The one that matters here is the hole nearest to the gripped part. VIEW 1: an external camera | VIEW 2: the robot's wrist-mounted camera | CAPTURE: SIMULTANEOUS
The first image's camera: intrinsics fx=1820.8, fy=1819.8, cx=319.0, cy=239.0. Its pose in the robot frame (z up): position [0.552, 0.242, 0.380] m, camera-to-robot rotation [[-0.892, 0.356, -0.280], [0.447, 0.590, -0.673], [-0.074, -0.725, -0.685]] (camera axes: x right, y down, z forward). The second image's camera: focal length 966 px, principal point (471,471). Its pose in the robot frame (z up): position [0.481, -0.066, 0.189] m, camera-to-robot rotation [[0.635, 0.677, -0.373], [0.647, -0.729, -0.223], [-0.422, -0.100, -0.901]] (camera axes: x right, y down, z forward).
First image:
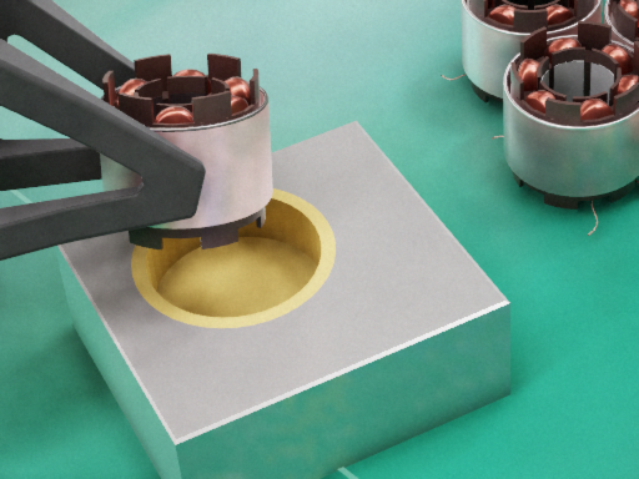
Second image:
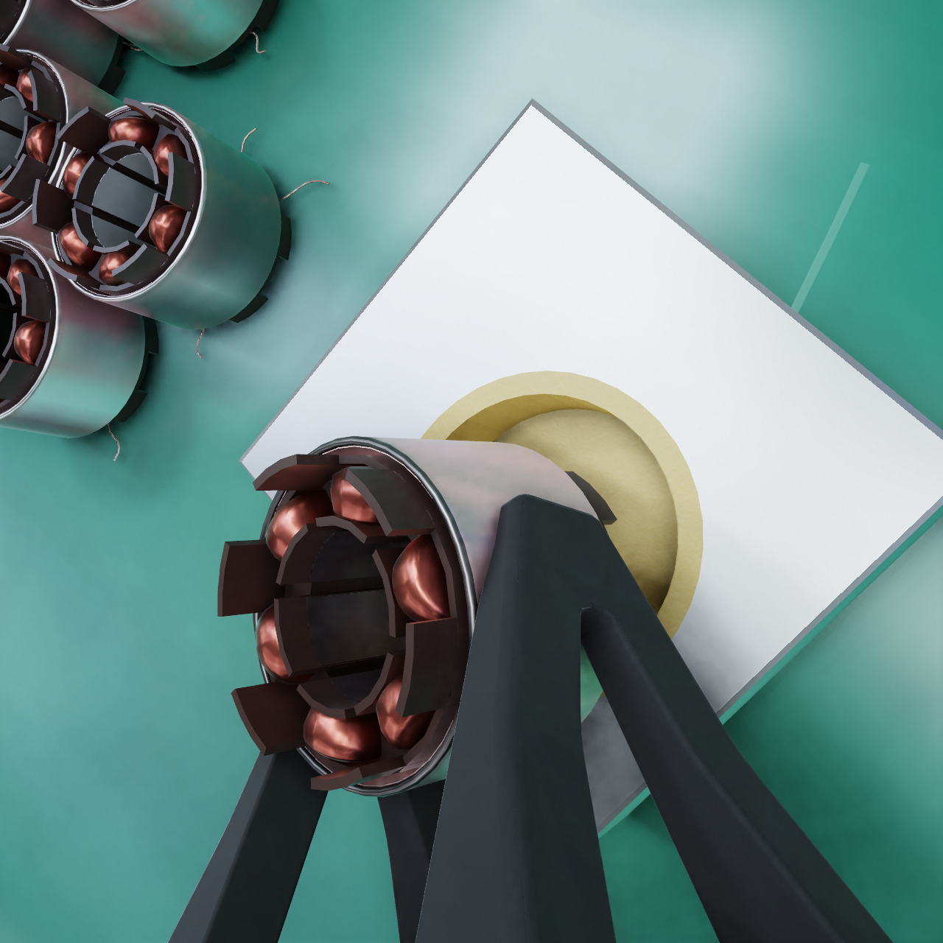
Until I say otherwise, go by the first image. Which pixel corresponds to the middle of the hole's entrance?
(233,253)

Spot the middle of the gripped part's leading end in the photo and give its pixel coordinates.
(190,221)

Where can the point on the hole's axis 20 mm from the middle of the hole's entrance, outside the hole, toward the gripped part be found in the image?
(225,200)

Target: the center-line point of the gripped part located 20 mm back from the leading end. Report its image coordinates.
(185,151)

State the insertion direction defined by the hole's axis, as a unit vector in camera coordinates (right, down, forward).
[0.07, 0.72, 0.68]

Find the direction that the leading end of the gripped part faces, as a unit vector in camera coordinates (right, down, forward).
[0.03, 0.92, 0.39]

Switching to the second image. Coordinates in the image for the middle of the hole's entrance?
(534,536)

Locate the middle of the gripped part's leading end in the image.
(528,592)

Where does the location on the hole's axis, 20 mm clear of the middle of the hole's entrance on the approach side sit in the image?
(485,531)

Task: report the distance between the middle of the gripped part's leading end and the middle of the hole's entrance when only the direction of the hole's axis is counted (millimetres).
14.5 mm

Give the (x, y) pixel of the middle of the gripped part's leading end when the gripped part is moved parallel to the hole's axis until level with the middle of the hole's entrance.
(560,591)

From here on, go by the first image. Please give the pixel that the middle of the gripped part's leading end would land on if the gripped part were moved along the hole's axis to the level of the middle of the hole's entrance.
(196,259)

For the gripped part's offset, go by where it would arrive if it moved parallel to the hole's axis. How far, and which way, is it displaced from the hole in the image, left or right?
10.2 mm left

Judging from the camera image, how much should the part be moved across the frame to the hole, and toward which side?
10.2 mm toward the right

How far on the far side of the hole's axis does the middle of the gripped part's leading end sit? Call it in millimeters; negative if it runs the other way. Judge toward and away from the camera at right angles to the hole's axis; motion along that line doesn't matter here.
0.0

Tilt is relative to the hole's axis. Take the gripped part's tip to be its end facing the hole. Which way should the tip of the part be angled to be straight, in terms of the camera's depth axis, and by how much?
Away from the camera, 20.0°

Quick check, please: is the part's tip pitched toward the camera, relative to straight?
Yes

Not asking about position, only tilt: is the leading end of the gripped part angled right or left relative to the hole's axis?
Left

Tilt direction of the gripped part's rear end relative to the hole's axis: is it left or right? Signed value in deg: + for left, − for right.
-5.2

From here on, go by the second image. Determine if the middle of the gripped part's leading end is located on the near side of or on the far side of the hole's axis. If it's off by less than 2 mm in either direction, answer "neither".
Near side

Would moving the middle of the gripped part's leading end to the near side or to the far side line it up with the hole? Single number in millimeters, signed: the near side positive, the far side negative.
-5.0
